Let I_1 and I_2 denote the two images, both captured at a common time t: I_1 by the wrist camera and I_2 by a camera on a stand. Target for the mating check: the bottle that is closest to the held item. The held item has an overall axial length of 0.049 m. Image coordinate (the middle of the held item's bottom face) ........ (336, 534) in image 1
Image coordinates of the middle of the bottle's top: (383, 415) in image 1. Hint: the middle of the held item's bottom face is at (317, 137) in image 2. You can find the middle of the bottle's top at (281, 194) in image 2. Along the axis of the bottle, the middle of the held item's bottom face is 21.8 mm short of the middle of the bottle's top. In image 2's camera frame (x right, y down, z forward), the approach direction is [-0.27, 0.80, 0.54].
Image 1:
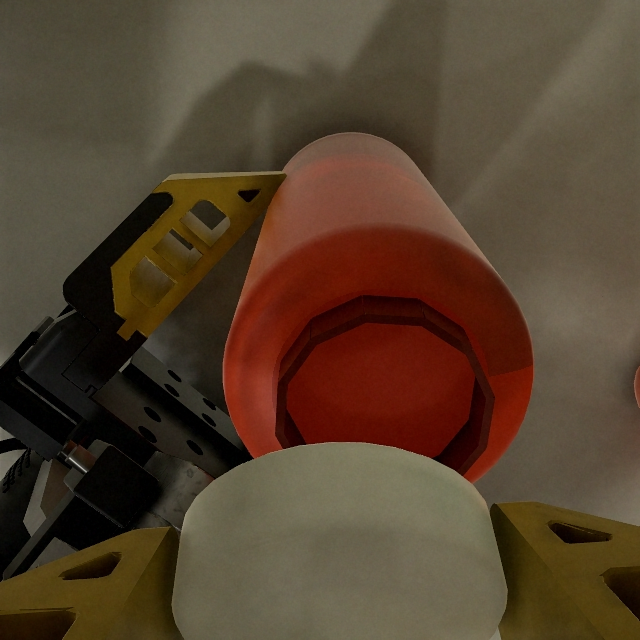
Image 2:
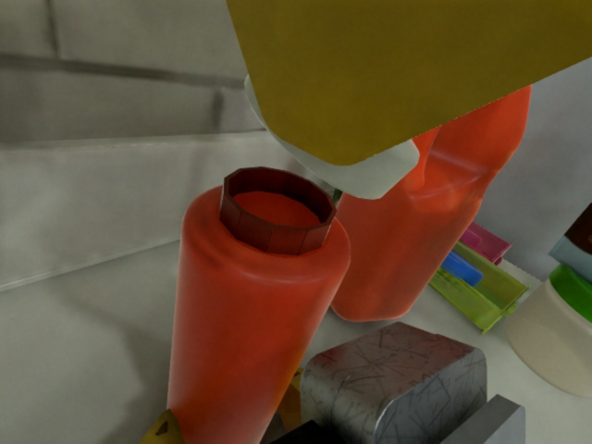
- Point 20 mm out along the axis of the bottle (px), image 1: (394, 487)
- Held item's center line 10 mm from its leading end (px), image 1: (339, 606)
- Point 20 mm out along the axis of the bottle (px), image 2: (299, 129)
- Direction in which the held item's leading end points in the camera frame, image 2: [-0.58, 0.63, 0.51]
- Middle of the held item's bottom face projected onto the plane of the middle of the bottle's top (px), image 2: (293, 213)
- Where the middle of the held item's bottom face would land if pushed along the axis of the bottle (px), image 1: (334, 450)

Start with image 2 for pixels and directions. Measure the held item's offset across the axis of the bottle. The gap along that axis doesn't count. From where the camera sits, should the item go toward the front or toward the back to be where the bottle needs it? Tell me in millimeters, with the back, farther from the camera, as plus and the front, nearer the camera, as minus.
+8 mm

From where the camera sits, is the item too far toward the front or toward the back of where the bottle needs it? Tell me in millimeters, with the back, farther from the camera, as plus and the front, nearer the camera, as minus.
-8 mm

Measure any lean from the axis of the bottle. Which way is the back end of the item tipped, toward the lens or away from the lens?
Toward the lens

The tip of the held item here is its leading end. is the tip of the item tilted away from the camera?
yes

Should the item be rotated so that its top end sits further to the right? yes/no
no

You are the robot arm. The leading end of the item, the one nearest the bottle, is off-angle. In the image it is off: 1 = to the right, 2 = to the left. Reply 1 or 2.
2
